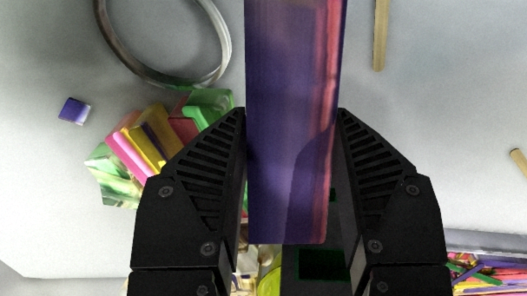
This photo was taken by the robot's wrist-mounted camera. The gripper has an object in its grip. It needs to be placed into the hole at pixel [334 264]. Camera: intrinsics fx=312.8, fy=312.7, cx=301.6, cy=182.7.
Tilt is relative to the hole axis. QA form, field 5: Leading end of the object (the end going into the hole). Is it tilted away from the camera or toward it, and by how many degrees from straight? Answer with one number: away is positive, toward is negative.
-6.9°

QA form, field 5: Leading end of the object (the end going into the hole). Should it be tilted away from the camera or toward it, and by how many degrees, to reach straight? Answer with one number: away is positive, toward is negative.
6.9°

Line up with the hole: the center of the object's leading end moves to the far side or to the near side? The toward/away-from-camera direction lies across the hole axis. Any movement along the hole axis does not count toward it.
near side

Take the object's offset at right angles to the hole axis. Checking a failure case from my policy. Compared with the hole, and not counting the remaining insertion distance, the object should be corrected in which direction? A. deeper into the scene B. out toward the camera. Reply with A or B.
B

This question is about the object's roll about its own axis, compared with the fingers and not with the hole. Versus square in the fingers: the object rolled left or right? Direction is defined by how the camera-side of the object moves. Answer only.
right

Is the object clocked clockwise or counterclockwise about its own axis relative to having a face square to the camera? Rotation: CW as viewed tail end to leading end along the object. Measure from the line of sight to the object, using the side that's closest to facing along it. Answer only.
counterclockwise

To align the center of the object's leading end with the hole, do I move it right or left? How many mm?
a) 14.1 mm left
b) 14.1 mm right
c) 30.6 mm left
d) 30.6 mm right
d

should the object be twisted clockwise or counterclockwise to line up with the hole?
clockwise

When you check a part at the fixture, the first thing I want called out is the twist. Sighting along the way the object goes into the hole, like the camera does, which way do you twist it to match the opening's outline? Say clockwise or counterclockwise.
clockwise
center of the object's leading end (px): [286, 234]
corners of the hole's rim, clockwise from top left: [298, 248], [367, 252], [372, 282], [298, 278]
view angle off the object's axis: 47.3 degrees
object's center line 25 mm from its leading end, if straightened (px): [288, 202]
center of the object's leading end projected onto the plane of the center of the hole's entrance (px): [284, 253]
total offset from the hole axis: 30.7 mm
